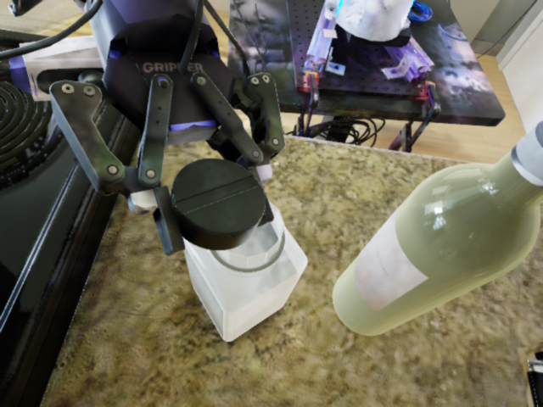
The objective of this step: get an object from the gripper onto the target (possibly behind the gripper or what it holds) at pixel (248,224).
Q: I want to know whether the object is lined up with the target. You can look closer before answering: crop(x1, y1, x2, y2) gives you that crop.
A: crop(110, 70, 380, 340)
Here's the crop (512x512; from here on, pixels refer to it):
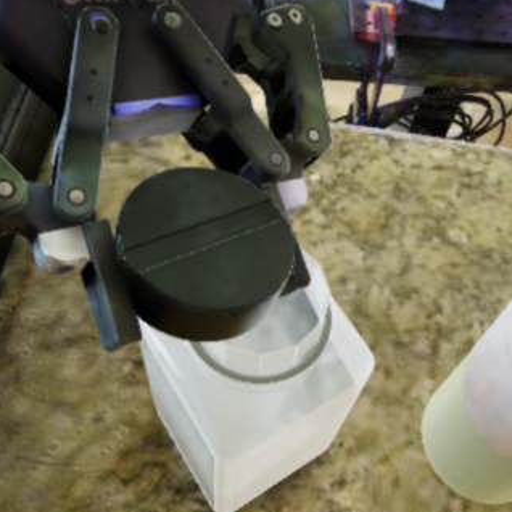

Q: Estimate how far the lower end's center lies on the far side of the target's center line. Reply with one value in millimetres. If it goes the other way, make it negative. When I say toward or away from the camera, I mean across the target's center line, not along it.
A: 0

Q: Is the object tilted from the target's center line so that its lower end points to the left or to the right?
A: Left

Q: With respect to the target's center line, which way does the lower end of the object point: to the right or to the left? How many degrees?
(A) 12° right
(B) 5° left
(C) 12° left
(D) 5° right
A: C

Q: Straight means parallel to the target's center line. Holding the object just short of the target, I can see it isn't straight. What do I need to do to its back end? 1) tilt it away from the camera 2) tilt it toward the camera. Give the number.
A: 2

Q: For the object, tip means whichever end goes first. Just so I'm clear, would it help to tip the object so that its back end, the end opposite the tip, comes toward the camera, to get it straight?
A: Yes
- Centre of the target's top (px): (261, 292)
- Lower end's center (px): (197, 268)
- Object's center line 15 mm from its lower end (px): (207, 240)
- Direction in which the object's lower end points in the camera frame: [-0.32, 0.58, 0.75]
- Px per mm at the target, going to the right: 2.8
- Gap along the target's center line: 16 mm
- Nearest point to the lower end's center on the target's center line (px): (264, 270)
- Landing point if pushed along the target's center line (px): (198, 290)
